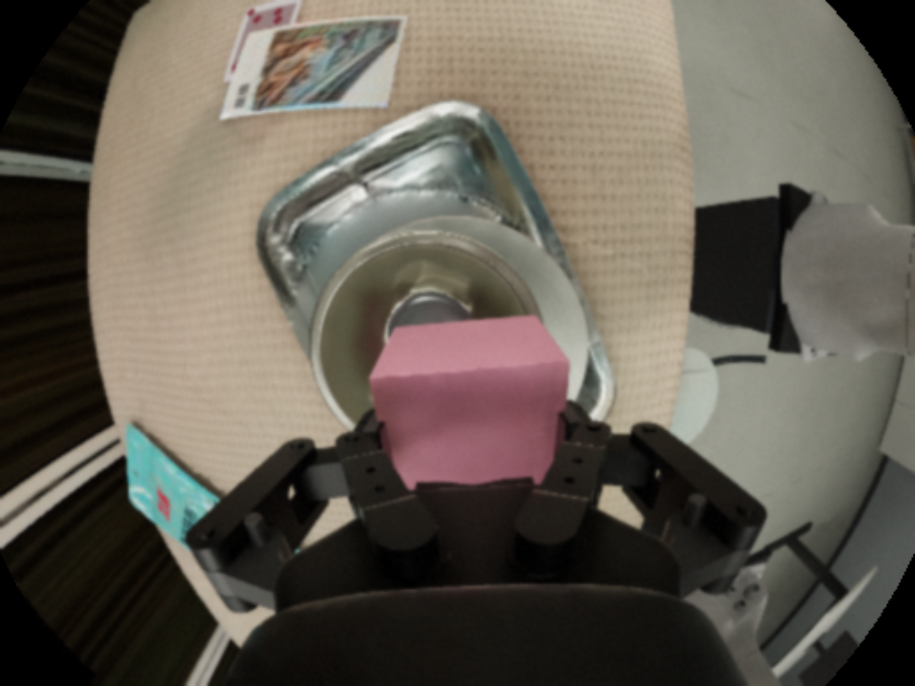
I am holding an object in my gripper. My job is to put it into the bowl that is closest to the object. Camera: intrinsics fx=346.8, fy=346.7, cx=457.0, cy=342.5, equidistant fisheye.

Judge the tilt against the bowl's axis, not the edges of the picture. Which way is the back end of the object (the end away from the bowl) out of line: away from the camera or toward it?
Away from the camera
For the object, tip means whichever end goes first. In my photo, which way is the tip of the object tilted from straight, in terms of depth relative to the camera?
Toward the camera
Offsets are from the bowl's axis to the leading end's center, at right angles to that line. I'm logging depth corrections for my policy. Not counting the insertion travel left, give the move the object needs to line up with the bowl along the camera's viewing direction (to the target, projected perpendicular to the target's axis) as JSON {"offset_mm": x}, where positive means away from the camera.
{"offset_mm": -10.1}
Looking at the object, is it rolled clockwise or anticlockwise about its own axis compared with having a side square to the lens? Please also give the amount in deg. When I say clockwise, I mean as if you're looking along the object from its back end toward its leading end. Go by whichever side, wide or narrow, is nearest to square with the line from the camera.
0 deg
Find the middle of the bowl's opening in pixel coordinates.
(424, 355)
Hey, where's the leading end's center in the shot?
(468, 383)
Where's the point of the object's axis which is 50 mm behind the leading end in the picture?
(472, 441)
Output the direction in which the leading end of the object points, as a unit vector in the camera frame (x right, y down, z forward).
[0.00, -0.36, 0.93]
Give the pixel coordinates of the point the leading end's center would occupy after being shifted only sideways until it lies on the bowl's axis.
(422, 361)
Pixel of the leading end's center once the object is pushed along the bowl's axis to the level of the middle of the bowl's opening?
(468, 377)
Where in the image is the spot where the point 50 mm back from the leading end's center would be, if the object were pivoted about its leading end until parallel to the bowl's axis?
(473, 427)
